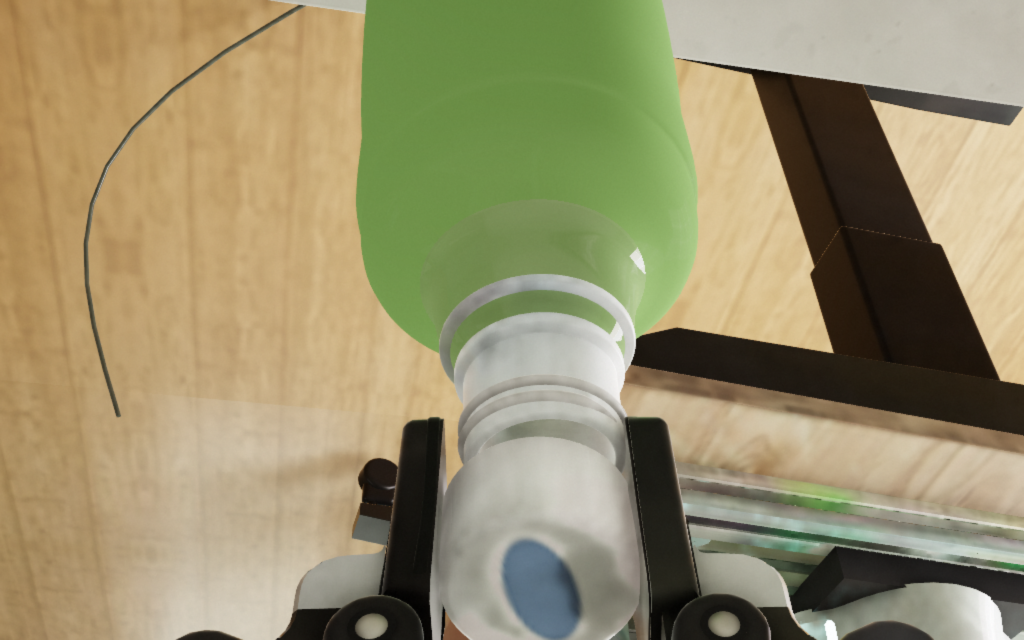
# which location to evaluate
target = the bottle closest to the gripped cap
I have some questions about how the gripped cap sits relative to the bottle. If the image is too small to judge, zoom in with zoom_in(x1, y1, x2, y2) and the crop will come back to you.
zoom_in(380, 340, 680, 640)
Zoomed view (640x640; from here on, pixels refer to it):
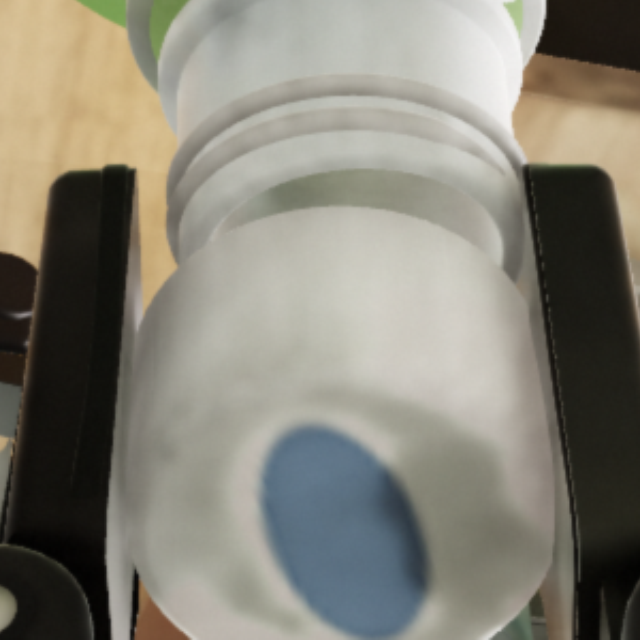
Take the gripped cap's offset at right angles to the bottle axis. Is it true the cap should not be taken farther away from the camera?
Yes
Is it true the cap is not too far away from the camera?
No
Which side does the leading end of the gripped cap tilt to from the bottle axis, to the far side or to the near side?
Far side
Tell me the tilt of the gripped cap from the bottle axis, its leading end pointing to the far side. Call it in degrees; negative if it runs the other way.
15.4
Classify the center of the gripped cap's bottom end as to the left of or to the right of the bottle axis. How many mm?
Left, 1.7 mm
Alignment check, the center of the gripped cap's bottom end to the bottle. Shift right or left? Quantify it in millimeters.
Right, 1.7 mm
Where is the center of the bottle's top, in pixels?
(354, 267)
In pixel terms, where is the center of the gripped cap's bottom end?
(336, 371)
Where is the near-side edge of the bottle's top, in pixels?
(348, 153)
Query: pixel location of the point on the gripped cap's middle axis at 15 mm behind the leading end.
(343, 515)
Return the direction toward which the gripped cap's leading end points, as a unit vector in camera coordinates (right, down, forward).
[-0.01, -0.50, 0.87]
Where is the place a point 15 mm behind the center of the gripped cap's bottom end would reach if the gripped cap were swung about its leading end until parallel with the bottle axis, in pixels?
(346, 553)
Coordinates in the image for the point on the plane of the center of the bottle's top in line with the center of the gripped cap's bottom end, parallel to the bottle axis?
(332, 304)
